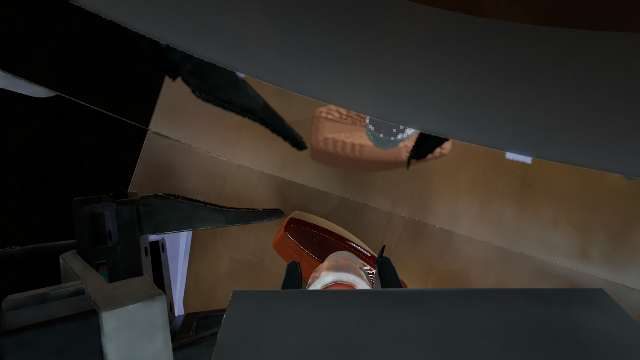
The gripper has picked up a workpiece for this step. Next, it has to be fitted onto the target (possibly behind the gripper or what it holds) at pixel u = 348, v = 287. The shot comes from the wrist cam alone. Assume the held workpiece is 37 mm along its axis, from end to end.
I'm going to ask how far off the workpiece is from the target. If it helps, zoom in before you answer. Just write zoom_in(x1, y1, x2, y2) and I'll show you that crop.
zoom_in(300, 220, 410, 330)
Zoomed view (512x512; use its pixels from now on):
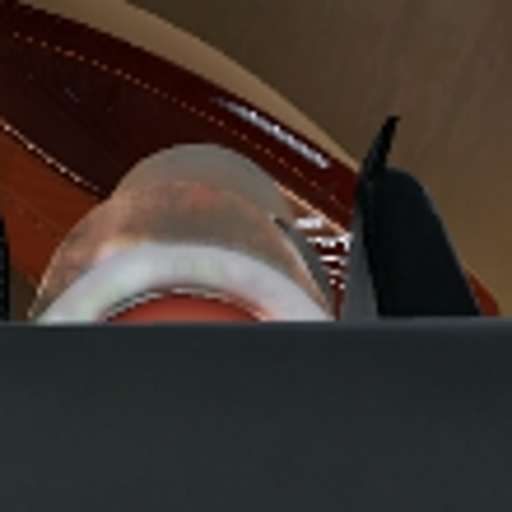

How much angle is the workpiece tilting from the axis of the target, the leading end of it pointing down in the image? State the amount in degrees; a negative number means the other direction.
+3.3

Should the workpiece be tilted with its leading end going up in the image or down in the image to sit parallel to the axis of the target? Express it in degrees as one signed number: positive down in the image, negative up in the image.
-3.3

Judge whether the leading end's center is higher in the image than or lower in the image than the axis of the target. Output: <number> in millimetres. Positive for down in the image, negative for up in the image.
+0.2

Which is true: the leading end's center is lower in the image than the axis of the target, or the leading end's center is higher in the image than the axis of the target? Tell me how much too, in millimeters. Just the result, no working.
lower, 0.2 mm

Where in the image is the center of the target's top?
[225, 314]

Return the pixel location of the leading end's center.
[177, 324]

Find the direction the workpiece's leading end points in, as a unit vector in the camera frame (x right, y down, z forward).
[0.03, 0.09, 1.00]

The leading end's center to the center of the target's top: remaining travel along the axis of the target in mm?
Hard to tell from nearly end-on: about 0 to 5 mm. A look from the side would help.

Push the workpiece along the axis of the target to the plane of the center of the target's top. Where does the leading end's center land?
[175, 317]

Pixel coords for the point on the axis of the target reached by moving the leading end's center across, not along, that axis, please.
[228, 321]
